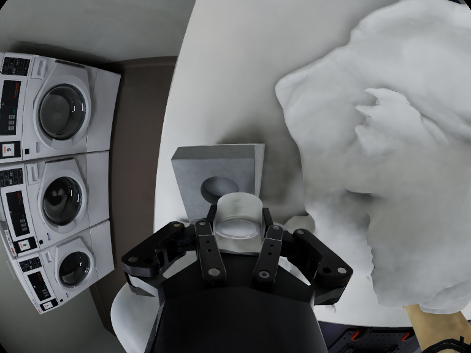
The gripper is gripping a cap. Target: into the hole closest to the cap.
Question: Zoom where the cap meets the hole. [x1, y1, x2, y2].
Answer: [150, 140, 300, 290]
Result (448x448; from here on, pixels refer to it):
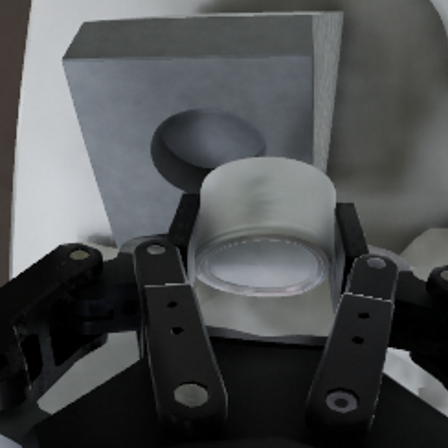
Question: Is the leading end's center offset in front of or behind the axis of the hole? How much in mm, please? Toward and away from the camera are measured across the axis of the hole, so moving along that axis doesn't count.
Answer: 14 mm in front
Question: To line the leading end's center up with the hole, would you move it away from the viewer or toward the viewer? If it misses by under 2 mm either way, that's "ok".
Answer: away
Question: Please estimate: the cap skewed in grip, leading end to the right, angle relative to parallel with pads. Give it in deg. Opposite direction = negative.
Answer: 0
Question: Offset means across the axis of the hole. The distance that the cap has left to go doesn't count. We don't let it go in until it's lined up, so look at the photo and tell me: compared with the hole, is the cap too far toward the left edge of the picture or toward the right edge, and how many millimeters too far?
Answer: Toward the right edge, 22 mm
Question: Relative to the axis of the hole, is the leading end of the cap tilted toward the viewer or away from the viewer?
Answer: toward
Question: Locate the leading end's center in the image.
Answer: (268, 197)
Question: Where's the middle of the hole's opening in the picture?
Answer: (209, 156)
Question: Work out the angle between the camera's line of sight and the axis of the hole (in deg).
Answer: 42
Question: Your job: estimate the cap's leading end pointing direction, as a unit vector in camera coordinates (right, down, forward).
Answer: [0.05, -0.73, 0.68]
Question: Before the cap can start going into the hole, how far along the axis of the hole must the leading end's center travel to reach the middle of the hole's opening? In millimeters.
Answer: 32 mm
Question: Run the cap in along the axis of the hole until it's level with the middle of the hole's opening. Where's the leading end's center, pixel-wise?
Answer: (271, 134)
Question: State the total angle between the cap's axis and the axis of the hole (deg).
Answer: 9
